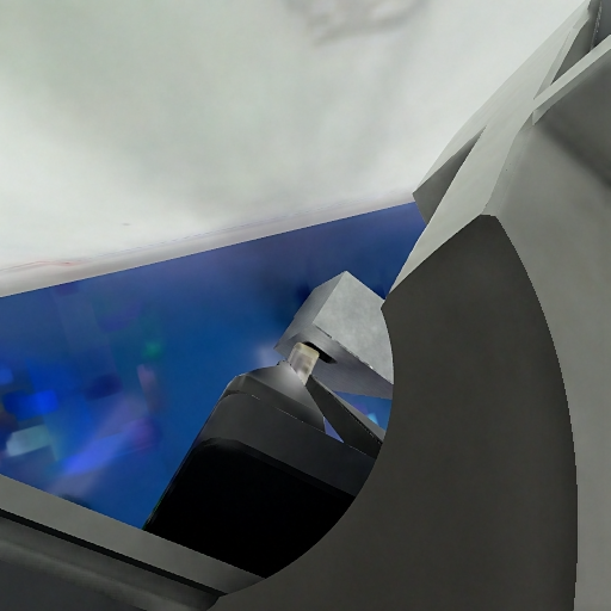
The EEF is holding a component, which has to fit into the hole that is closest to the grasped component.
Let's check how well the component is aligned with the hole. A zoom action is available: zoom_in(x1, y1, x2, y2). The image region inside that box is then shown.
zoom_in(260, 280, 380, 400)
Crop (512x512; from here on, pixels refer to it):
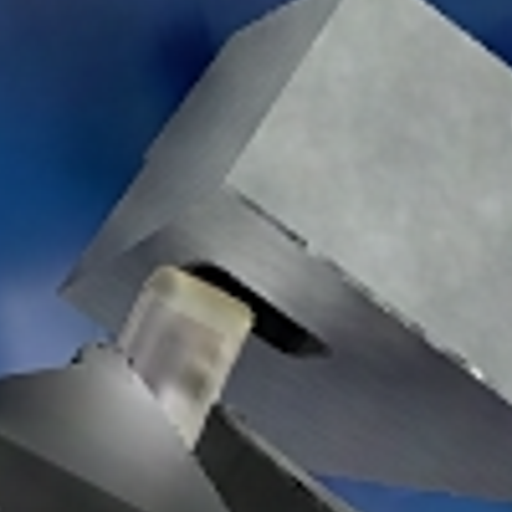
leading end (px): (204, 288)
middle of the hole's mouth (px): (250, 311)
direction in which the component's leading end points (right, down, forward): [0.42, -0.81, 0.42]
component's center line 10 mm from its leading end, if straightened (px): (163, 354)
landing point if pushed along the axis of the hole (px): (208, 281)
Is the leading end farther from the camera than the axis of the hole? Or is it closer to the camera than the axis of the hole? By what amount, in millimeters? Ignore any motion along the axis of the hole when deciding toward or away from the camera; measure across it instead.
Hard to tell from this view: probably between 8.0 mm closer and 2.0 mm farther. A closer look or another angle would help.
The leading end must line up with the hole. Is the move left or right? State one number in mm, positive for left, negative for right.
-6.7
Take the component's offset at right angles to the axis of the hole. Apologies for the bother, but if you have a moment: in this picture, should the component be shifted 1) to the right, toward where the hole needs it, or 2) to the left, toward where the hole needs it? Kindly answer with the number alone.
1
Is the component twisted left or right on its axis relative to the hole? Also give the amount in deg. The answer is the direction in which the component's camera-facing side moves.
6.6° left
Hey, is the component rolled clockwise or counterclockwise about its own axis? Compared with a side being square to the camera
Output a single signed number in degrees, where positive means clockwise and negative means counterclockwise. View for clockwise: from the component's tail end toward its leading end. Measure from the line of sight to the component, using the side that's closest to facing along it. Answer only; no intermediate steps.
7.1
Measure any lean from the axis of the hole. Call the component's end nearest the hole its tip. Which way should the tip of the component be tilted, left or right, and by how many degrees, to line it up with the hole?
Right, 6.6 degrees
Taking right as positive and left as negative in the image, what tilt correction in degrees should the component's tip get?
6.6°
